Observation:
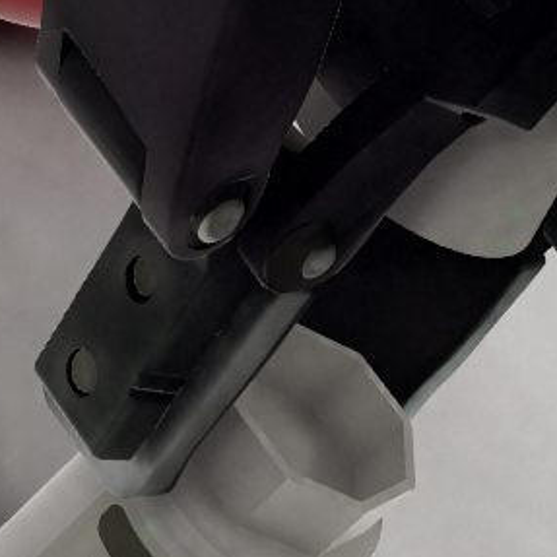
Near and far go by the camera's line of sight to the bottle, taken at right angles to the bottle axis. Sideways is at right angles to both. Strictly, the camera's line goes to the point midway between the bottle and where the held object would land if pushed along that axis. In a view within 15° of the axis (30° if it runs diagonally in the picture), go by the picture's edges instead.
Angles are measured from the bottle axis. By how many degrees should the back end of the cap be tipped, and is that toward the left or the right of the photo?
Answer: 6°, toward the right.

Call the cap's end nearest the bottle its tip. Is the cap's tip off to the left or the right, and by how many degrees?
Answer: The right, 6°

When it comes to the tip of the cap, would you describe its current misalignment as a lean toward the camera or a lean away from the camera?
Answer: Toward

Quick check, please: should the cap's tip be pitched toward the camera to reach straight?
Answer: No

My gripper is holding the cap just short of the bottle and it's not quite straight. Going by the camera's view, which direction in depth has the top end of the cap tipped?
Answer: Away from the camera

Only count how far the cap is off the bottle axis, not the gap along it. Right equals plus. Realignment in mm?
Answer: 14 mm

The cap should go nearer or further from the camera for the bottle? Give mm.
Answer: Nearer, 8 mm.
